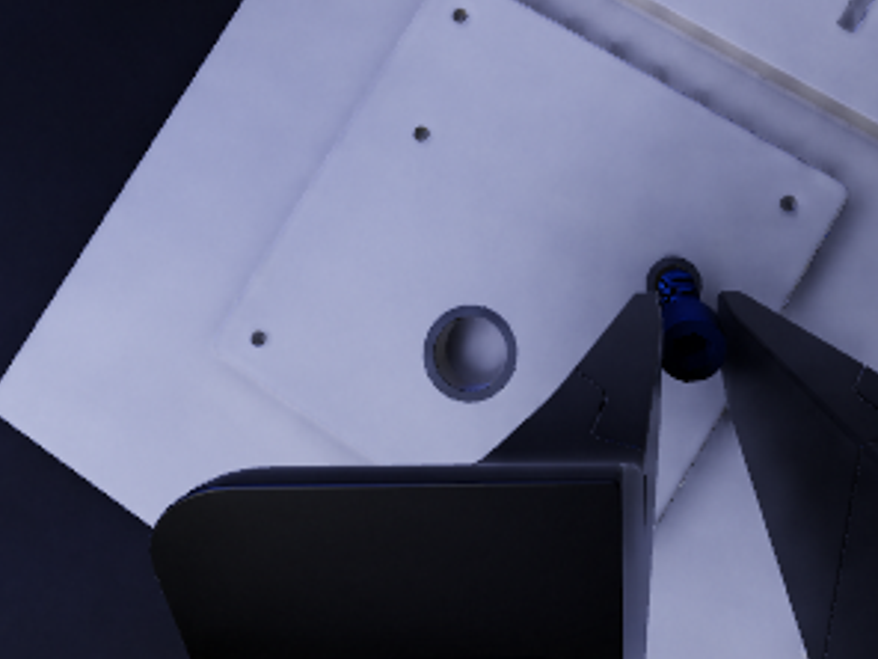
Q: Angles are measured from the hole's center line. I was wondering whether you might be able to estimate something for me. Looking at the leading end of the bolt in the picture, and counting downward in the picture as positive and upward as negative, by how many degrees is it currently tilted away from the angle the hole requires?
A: -22°
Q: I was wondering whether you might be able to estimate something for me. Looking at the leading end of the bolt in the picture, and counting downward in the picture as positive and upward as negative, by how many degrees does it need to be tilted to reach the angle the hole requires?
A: +22°
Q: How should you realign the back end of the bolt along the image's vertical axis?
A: Tilt it up
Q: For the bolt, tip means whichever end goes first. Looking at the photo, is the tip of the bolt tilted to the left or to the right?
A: To the left.
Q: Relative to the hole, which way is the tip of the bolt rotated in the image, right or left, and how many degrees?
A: Left, 3 degrees
